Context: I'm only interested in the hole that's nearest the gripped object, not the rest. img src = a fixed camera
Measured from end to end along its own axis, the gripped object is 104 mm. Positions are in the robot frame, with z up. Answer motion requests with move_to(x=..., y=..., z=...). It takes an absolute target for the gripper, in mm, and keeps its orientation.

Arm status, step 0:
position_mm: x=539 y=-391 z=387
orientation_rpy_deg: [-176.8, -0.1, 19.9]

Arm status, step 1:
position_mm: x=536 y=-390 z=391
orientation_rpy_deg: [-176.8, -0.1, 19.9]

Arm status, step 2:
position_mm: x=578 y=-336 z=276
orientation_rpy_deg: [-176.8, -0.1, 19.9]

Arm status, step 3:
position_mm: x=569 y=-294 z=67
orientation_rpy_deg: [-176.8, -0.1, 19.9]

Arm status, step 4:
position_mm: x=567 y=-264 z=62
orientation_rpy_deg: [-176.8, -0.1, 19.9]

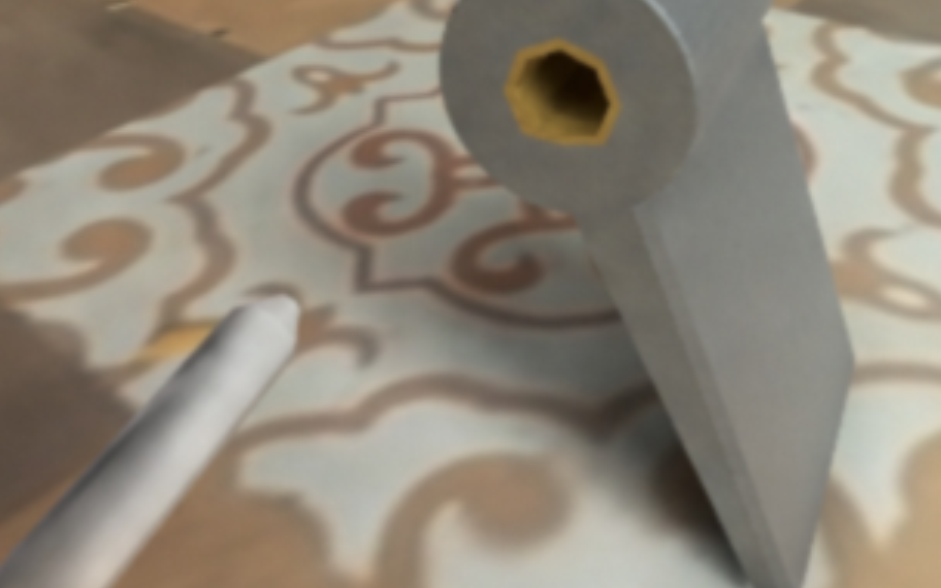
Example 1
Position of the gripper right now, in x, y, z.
x=567 y=-264 z=62
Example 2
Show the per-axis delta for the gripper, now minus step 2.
x=-11 y=72 z=-214
